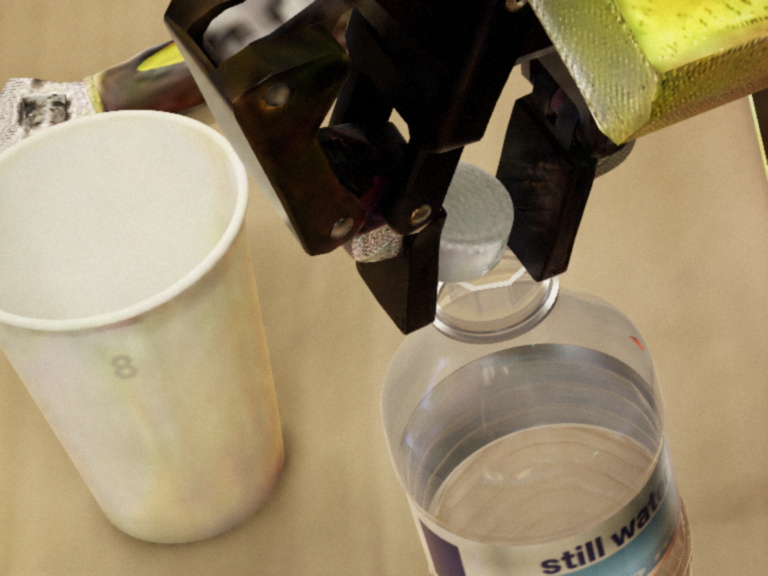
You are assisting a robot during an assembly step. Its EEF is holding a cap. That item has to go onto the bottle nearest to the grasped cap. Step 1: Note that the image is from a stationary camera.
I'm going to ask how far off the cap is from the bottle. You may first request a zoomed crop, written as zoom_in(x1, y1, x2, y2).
zoom_in(290, 130, 560, 400)
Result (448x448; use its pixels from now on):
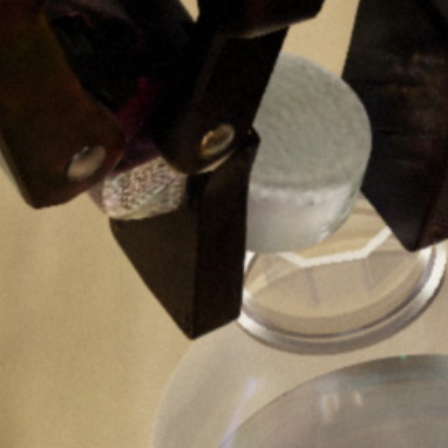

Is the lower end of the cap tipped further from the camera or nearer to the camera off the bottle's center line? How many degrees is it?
further, 9°

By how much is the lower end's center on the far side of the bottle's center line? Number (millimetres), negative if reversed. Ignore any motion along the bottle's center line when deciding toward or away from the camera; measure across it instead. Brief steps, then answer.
Lower end at (257, 174), bottle at (329, 208)
Gap along the axis ≈ 11.9 mm
Pushed straight on, it lands at (274, 239)
Its miss has a component of 16.4 px nearer to the camera
Scale that way ≈ 5.32 px/mm
Offset = 16.4 / 5.32 = 3.1 mm
Final answer: -3.1

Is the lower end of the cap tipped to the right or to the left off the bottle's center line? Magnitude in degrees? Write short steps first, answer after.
Lower end at (257, 174)
10 mm back along its center line: (265, 123)
If it were straight, that would be at (242, 118)
The difference has a component of 21.3 px to the right
At about 7.95 px/mm, that's 21.3 / 7.95 = 2.7 mm
Its upper end leans asin(2.7 / 10) = 16° that way, so its lower end points to the left
Final answer: left, 16°

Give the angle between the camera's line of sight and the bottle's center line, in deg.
47°

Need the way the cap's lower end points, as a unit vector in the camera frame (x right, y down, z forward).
[-0.09, 0.62, 0.78]

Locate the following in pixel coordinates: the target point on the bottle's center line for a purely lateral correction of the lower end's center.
(313, 143)
